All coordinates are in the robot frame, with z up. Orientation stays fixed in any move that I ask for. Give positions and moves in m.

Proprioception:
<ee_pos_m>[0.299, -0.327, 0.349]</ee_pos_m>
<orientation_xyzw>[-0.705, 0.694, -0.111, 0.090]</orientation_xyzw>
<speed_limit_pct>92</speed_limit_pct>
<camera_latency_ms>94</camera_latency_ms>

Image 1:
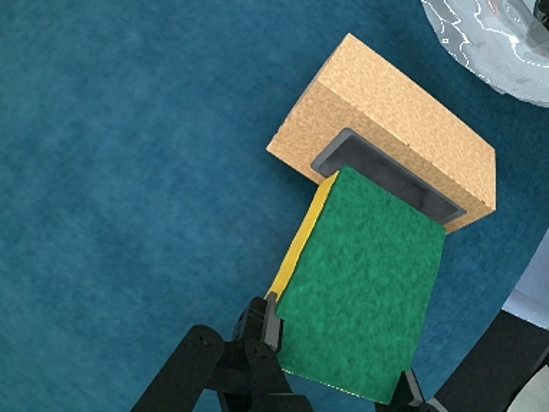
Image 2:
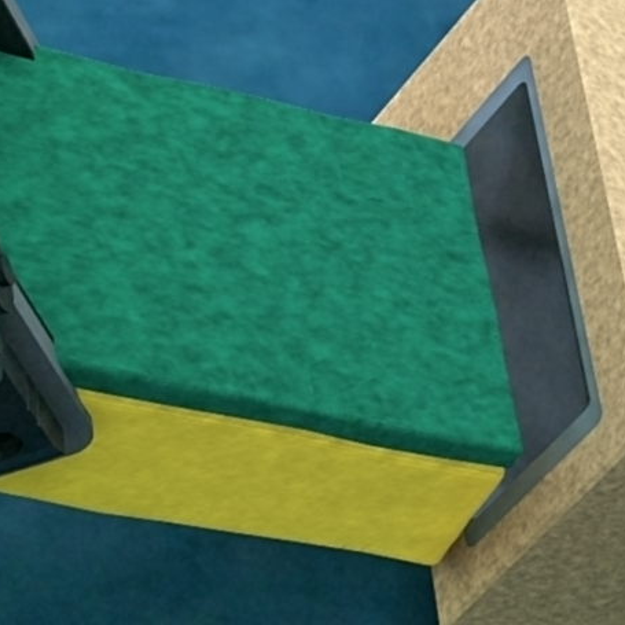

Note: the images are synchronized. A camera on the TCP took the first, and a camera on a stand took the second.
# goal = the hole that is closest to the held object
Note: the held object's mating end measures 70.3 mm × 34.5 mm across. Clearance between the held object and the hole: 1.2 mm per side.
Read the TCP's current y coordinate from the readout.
-0.327

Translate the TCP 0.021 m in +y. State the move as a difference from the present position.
[0.000, 0.021, 0.000]
